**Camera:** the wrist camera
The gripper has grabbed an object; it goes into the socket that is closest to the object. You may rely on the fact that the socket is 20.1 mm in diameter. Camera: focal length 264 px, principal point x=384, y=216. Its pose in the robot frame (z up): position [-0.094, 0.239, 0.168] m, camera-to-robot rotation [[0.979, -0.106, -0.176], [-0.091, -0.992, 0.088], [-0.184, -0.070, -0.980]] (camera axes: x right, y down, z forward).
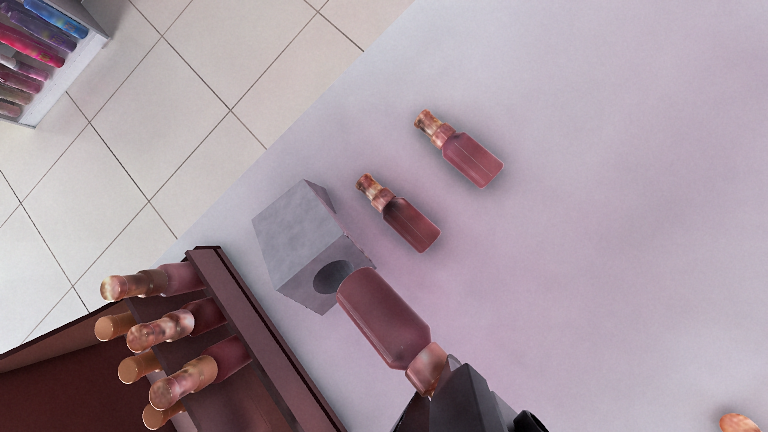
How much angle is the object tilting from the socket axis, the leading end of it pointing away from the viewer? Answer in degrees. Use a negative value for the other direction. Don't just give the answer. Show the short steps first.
If it were straight, the object would be seen about 53° from end-on
It's seen about 65° from end-on
Its back end leans 65 - 53 = 12° away from the viewer, so its leading end points toward the viewer
So: -12
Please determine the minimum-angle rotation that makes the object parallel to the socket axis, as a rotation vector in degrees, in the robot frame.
[-9, -10, -2]
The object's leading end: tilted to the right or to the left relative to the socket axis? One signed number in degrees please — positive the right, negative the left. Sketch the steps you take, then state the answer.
Leading end at x=353, y=282
30 mm back along its center line: x=406, y=343
If it were straight, that would be at x=395, y=346
The difference has a component of 12.5 px to the right
At about 3.11 px/mm, that's 12.5 / 3.11 = 4.0 mm
Its back end leans asin(4.0 / 30) = 8° that way, so its leading end points to the left
So: -8
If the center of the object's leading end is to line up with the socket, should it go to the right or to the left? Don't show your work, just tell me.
left
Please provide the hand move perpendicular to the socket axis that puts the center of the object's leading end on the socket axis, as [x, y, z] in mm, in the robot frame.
[-4.4, -9.0, -5.2]
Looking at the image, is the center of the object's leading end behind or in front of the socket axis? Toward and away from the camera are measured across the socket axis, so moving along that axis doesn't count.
in front
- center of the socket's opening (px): x=334, y=277
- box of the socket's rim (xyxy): [312, 260, 354, 294]
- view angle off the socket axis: 50°
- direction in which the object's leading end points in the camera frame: [-0.66, -0.56, 0.51]
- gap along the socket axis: 16.0 mm
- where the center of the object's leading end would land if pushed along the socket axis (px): x=337, y=258
